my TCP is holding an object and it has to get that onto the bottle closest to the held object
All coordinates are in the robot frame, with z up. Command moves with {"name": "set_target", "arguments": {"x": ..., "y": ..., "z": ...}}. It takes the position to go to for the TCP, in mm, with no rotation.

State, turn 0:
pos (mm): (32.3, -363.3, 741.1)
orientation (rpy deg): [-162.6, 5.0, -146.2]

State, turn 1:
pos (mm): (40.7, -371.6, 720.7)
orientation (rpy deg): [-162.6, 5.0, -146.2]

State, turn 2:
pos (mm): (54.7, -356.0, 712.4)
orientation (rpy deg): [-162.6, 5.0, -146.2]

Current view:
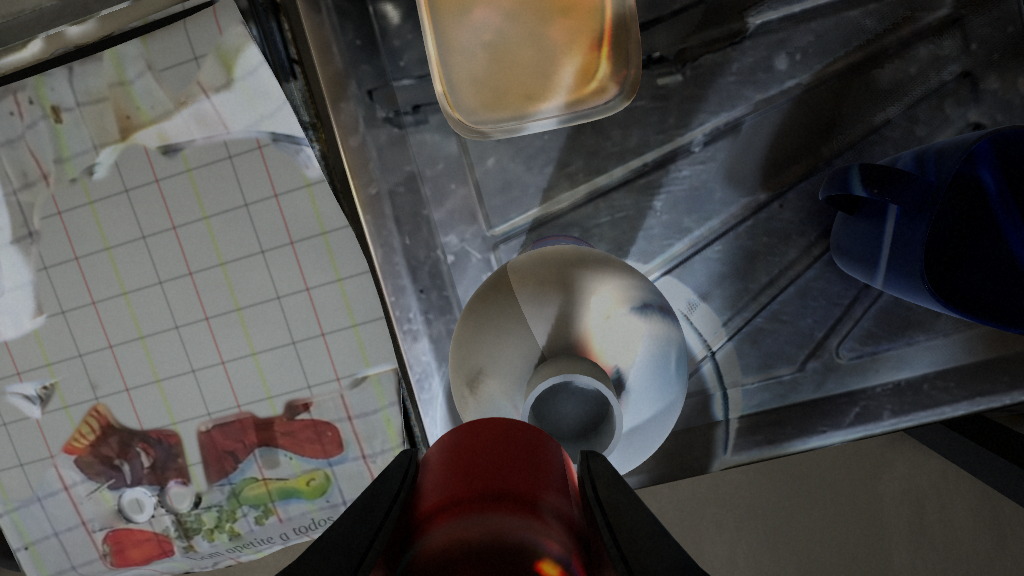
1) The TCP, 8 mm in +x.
{"name": "set_target", "arguments": {"x": 62.7, "y": -356.0, "z": 712.4}}
